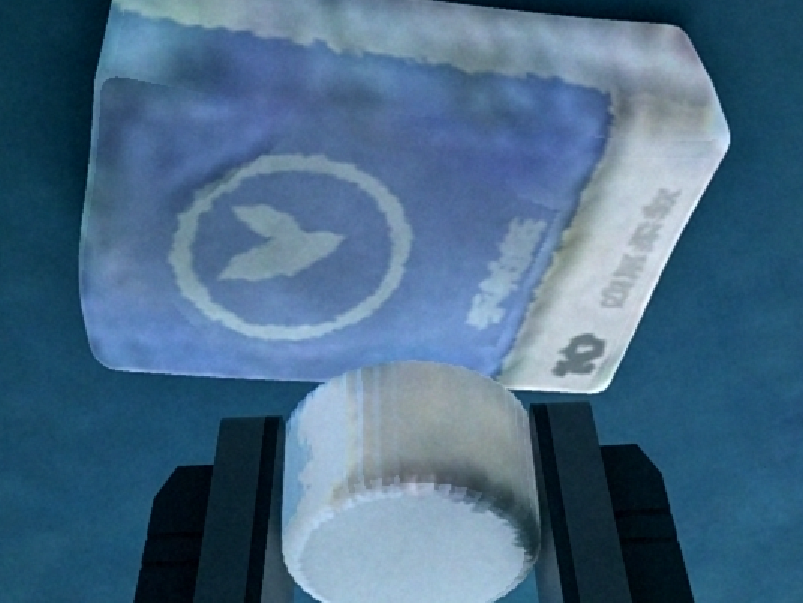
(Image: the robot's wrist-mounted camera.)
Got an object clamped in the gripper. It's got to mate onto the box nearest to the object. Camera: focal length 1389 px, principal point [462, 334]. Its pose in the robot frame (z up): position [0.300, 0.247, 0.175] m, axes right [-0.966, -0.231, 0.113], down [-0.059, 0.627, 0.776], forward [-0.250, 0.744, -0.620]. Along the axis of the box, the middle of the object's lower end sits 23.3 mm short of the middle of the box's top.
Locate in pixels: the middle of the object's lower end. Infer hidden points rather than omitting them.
[408, 439]
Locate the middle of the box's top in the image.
[388, 268]
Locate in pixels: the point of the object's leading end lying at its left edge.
[284, 448]
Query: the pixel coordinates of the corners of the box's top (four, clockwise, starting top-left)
[90, 82], [734, 147], [603, 402], [78, 375]
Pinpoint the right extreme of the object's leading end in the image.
[532, 431]
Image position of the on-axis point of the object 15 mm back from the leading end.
[412, 545]
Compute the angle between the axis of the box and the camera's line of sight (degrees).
49 degrees
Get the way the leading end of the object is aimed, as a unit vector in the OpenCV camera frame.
[-0.05, -0.74, 0.67]
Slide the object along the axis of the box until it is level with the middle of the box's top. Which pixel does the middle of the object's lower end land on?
[392, 292]
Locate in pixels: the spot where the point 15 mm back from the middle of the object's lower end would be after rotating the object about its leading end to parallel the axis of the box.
[420, 549]
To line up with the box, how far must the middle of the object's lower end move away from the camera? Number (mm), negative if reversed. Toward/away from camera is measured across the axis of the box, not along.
-4.9
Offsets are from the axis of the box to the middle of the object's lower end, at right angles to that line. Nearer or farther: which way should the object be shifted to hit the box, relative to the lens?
Nearer
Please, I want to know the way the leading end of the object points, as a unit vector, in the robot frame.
[-0.07, 0.04, -1.00]
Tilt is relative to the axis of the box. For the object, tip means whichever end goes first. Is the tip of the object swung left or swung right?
It's swung right.
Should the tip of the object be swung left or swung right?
It should be swung left.
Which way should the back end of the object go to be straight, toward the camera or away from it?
Away from the camera, by 3°.
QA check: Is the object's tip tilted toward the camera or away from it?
The tip is tilted 3° away from the camera.
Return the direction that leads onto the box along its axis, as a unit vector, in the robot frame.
[0.00, 0.00, -1.00]
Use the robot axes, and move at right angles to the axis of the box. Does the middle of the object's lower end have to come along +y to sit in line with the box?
No
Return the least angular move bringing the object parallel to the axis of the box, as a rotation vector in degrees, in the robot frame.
[-2, -4, 0]
